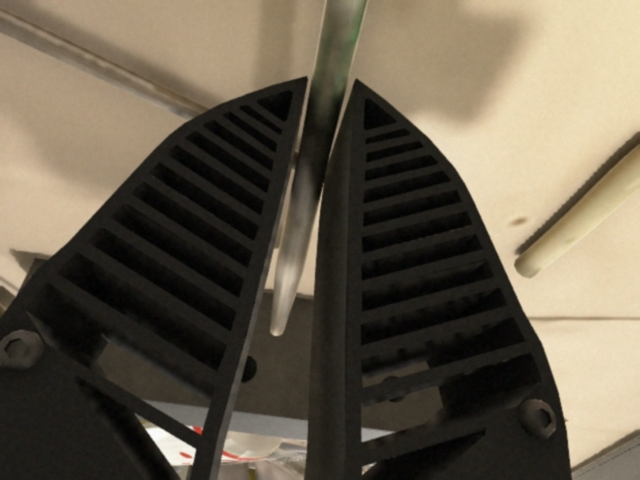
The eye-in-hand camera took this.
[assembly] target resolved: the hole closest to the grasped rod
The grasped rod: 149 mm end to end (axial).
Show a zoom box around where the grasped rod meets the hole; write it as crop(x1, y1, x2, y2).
crop(180, 240, 350, 410)
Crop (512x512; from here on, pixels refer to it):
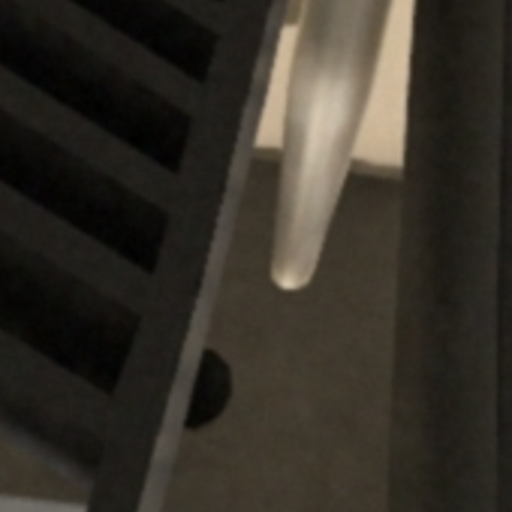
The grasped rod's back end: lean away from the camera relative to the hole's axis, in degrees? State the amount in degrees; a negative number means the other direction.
0
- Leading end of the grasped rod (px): (291, 269)
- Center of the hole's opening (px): (191, 387)
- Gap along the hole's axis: 0.0289 m
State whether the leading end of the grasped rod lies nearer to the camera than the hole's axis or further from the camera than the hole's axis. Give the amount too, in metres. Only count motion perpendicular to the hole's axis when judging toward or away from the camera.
Further, 0.0034 m
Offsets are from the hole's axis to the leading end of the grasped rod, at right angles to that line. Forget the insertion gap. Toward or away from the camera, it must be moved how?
Toward the camera
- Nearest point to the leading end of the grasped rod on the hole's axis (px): (199, 290)
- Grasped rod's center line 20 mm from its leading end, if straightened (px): (312, 177)
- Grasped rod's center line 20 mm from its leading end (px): (311, 177)
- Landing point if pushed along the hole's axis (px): (269, 367)
